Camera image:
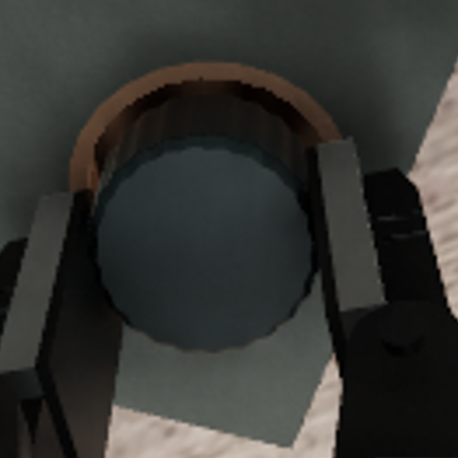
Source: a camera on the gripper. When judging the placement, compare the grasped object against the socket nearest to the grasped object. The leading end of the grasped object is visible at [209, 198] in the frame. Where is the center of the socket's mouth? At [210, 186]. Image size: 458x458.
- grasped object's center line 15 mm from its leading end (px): [204, 249]
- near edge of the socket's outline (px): [214, 78]
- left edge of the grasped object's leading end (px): [98, 194]
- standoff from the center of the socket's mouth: 3 mm
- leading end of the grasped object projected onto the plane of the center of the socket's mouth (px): [209, 184]
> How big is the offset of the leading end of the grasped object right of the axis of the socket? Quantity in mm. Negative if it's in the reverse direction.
0
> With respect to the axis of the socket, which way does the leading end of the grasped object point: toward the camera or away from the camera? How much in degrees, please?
away, 11°
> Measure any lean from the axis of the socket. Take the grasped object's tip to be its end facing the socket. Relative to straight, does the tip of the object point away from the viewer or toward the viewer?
away
